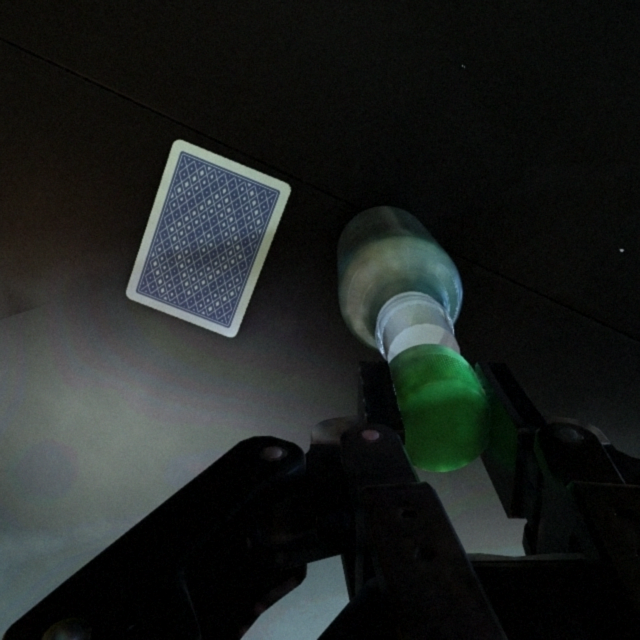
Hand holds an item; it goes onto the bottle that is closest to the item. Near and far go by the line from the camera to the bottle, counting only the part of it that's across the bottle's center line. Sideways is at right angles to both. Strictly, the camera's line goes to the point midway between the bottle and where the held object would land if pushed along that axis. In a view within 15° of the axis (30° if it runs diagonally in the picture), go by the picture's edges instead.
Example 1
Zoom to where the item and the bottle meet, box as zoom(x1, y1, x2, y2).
zoom(320, 290, 480, 450)
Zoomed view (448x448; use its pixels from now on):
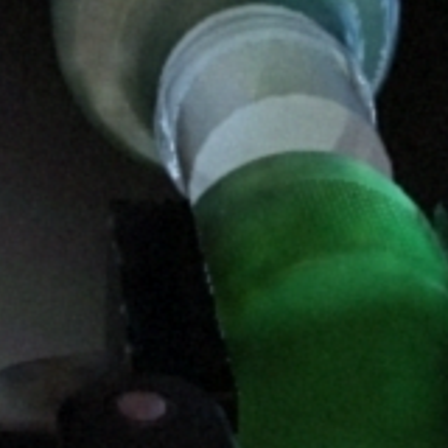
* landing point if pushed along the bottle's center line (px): (280, 218)
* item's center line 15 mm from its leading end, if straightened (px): (321, 338)

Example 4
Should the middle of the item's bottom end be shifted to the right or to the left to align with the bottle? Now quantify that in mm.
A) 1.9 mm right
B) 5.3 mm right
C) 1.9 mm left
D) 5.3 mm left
A

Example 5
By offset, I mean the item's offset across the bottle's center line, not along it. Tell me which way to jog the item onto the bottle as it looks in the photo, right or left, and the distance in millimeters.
Right, 1.9 millimeters
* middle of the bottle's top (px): (290, 191)

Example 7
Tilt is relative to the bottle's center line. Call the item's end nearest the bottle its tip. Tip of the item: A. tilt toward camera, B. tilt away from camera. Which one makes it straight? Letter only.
B

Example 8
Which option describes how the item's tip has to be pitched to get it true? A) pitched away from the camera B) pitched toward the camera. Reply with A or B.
A
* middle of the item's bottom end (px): (298, 271)

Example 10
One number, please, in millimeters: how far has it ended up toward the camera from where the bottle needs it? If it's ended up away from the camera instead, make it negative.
-2.4 mm

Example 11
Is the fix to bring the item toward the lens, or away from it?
Toward the lens, 2.4 mm.
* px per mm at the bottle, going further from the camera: 9.2
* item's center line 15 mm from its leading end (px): (325, 344)
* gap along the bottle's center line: 14.0 mm
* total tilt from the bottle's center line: 3 degrees
